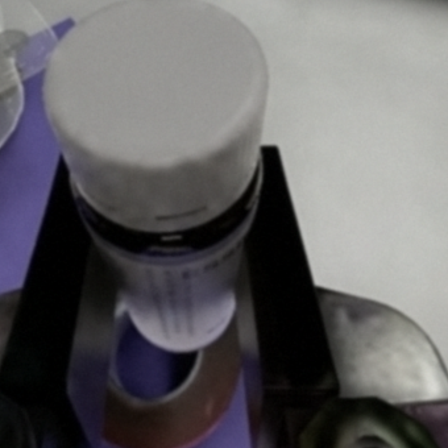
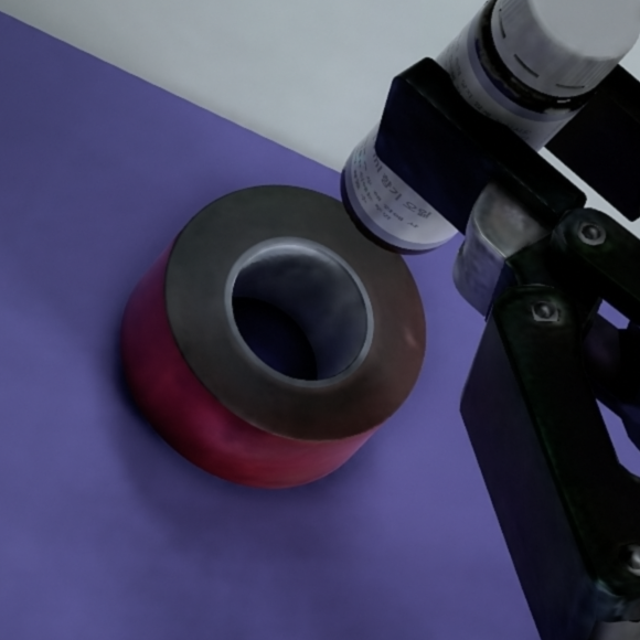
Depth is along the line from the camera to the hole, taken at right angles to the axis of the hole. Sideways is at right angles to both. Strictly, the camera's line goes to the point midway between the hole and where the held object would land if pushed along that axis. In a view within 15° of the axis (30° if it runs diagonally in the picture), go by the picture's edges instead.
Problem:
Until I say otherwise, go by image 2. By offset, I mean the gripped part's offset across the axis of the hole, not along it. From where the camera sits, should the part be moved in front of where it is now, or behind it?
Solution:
in front
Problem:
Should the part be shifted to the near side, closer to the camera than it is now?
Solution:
Yes
